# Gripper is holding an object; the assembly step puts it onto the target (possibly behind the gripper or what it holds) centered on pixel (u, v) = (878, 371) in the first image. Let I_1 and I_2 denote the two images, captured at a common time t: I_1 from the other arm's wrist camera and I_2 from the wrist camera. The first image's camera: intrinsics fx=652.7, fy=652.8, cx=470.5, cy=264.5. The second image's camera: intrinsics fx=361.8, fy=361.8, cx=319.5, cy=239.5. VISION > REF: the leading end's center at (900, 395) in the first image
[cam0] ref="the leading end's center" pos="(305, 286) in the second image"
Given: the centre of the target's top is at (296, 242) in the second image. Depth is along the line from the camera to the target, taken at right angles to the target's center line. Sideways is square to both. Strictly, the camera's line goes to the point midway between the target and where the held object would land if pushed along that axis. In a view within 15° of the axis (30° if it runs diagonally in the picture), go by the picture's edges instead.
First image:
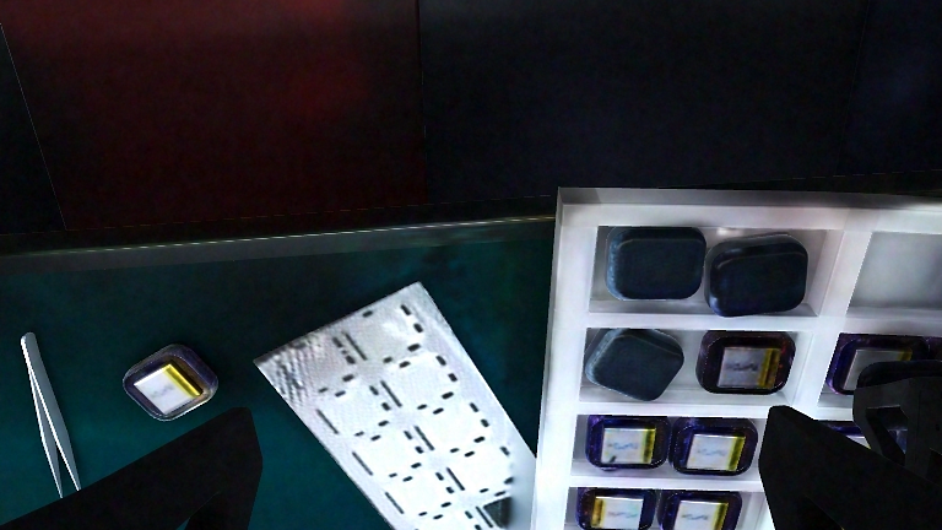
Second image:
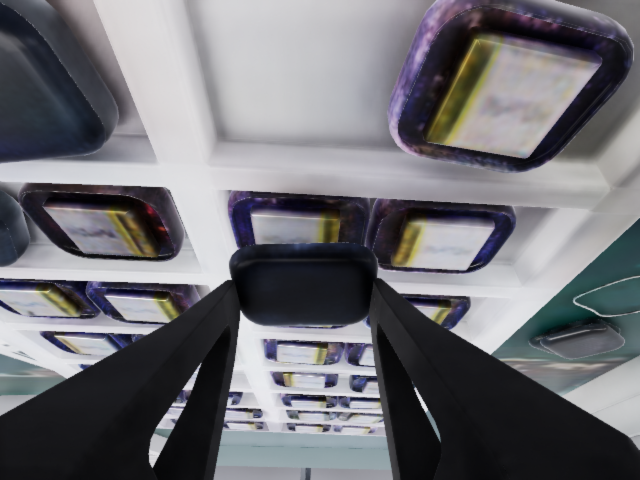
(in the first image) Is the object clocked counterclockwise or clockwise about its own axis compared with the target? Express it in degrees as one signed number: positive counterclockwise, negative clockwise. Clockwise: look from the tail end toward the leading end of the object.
4
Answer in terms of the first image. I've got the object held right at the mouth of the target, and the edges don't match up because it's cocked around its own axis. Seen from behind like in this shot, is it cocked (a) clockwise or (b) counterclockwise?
b
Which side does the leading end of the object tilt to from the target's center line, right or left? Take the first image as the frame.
Left
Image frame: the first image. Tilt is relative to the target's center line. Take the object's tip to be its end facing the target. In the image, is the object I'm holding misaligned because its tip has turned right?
No
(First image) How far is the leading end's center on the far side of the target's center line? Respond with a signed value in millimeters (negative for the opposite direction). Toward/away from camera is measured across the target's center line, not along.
5.0
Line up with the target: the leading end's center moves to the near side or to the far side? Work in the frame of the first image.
Near side
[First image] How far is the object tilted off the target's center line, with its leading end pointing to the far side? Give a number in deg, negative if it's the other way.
6
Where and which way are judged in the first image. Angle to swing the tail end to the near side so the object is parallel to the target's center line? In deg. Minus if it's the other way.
-6
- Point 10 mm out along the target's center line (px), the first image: (888, 383)
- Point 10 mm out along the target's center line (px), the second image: (293, 266)
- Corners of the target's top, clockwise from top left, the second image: (249, 214), (341, 218), (335, 265), (257, 262)
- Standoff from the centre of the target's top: 15.7 mm
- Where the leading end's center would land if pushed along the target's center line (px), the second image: (307, 248)
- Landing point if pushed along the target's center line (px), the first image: (884, 376)
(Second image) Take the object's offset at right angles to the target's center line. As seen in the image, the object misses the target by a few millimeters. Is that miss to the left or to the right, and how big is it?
To the right, 4.2 mm
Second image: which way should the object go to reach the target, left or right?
left
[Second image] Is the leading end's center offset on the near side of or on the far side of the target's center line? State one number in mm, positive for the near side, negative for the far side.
-2.9
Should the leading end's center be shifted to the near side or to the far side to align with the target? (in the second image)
Near side
